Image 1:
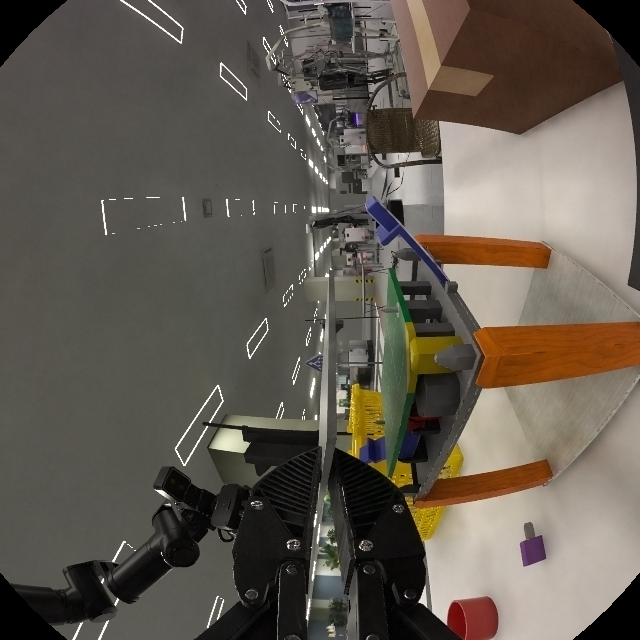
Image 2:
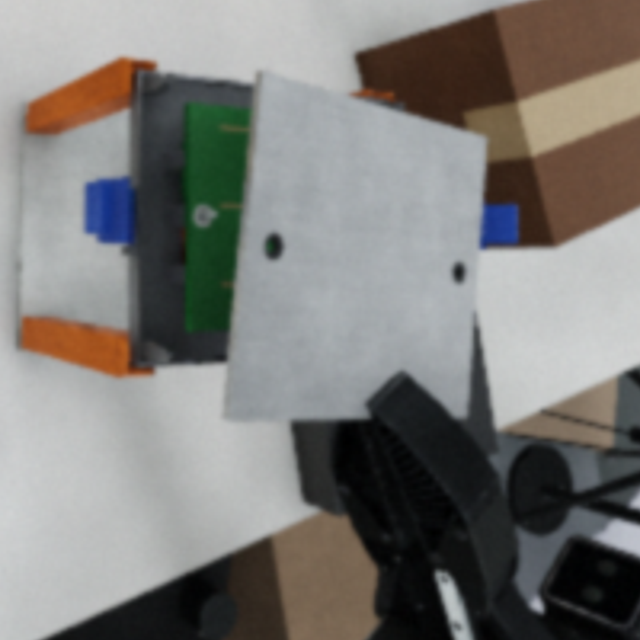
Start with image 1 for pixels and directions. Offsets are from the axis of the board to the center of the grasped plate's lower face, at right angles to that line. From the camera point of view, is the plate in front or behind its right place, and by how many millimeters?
In front, 7.0 mm
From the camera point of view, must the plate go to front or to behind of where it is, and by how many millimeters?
To behind, 7.0 mm
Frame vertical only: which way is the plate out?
Toward the bottom
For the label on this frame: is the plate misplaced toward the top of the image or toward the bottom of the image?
Bottom
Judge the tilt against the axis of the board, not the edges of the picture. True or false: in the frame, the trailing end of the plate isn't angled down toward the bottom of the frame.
True
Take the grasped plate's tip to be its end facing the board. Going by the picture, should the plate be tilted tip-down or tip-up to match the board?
tip-up
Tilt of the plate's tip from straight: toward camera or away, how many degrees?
Away, 7°
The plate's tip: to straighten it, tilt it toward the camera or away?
Toward, by 7°.
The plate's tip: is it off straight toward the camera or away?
Away, by 7°.
